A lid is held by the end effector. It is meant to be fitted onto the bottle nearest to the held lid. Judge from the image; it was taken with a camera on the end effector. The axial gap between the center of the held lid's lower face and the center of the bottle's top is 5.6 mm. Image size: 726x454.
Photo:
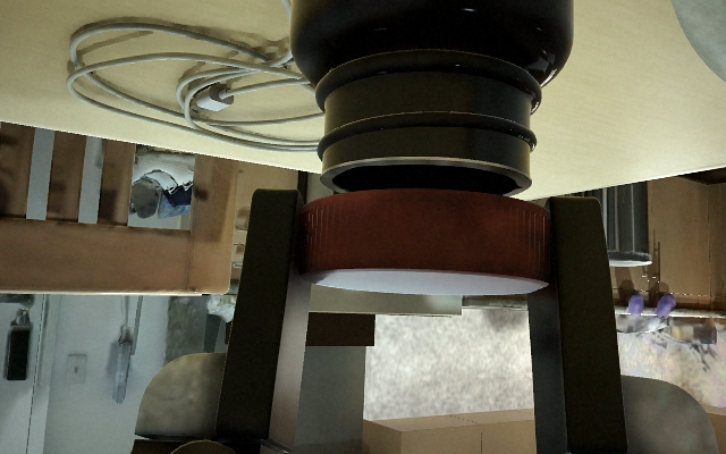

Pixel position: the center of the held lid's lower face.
(424, 219)

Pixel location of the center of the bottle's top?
(423, 186)

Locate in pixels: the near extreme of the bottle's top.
(424, 161)

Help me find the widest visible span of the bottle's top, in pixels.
212

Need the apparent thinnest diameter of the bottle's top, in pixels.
42

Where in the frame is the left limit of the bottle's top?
(319, 184)

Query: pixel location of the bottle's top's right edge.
(531, 188)

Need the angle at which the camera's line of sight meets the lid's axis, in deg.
79

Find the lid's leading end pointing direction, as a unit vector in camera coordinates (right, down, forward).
[0.05, -0.98, 0.18]

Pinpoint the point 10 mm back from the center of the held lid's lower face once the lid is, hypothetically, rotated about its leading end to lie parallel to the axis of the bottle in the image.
(422, 279)

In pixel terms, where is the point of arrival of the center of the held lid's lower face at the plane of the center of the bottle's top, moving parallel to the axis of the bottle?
(425, 185)

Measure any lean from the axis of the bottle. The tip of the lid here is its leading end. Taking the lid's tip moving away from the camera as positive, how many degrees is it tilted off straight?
3°

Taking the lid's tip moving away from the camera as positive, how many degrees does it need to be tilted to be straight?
-3°

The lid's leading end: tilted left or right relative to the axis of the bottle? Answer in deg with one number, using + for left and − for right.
0
